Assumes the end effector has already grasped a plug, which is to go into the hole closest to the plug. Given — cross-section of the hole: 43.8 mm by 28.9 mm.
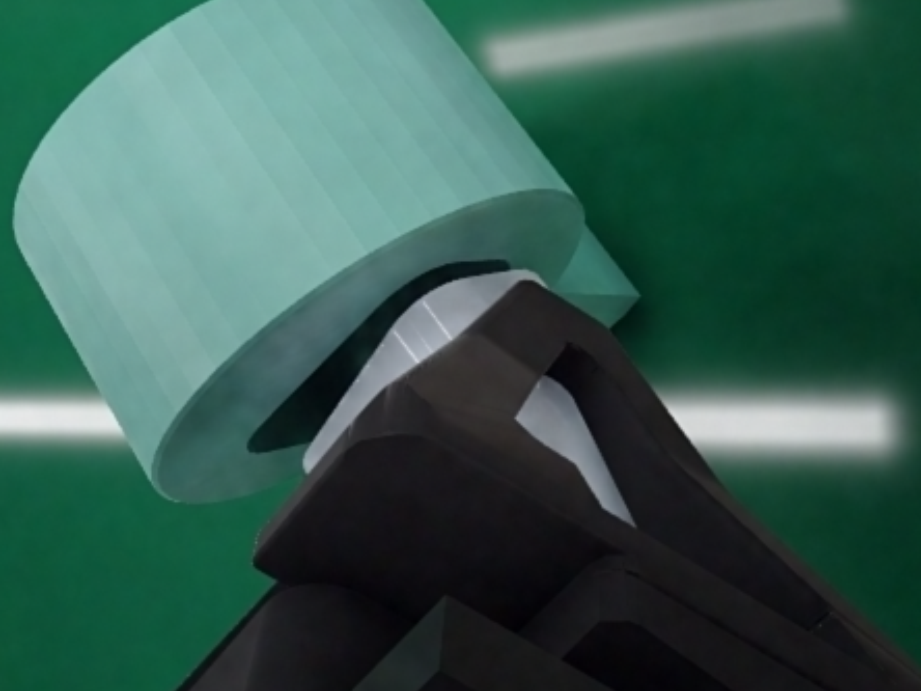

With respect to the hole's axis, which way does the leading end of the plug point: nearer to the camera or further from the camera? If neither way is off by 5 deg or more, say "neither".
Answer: Further
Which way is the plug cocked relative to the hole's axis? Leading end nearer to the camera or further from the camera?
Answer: Further
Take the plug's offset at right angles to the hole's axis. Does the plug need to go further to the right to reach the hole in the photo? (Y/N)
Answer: N
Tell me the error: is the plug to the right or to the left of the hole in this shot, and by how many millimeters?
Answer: To the right, 3.4 millimeters
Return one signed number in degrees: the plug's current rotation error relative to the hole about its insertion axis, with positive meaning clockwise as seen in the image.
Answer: -11
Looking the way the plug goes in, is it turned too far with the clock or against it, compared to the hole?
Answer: Against it
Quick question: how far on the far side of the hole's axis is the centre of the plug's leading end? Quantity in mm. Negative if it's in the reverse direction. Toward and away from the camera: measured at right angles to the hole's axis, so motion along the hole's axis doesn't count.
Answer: -0.5
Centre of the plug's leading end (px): (416, 370)
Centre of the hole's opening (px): (379, 358)
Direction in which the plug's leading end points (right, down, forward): [-0.52, -0.70, 0.48]
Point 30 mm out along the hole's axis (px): (498, 537)
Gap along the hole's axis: 4.7 mm
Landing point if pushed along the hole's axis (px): (398, 344)
